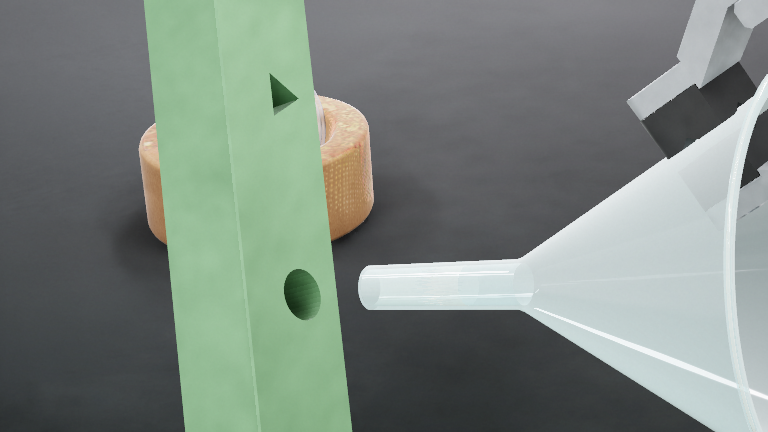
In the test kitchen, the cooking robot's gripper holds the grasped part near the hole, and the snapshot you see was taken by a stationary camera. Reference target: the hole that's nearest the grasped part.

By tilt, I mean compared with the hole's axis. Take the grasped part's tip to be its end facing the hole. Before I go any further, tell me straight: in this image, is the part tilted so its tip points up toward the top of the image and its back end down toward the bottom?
Yes

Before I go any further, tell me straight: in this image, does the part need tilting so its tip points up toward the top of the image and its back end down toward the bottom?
No

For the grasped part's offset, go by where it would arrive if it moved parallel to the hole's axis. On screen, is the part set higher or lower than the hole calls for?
lower

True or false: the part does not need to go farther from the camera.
False

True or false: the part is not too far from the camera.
True

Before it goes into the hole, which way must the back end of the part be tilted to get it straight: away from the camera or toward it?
The back end must be tilted 6.3° toward the camera.
